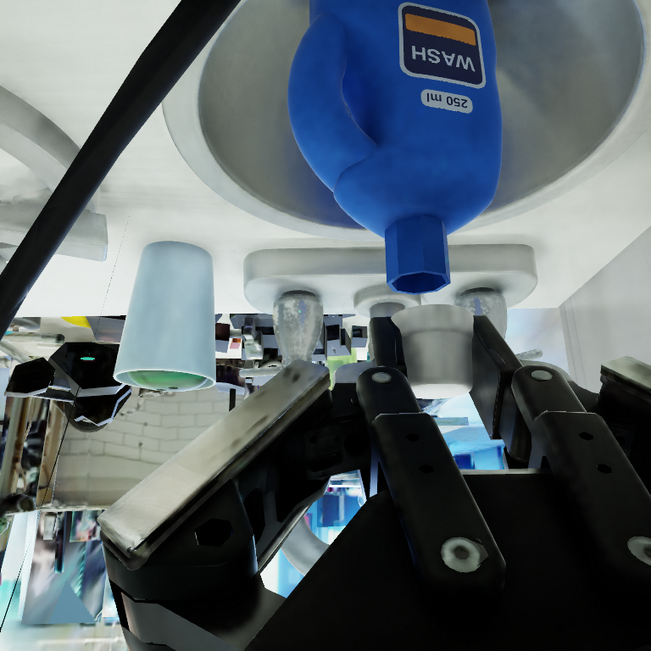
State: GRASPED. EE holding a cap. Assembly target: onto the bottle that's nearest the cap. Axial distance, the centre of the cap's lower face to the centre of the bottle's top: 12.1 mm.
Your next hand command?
Shift the cap 3.0 mm to the left. Then slide it straight on.

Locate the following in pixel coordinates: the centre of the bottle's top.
x=418, y=283

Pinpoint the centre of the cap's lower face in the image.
x=430, y=319

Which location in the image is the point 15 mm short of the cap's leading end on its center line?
x=433, y=365

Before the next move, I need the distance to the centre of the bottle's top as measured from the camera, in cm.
17.4 cm

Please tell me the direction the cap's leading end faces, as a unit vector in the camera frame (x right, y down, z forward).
[0.00, -0.94, 0.34]

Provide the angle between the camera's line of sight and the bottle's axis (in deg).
68

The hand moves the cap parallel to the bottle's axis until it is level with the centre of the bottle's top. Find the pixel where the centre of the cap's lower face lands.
x=428, y=283

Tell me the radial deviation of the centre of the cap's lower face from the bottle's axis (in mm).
3.0
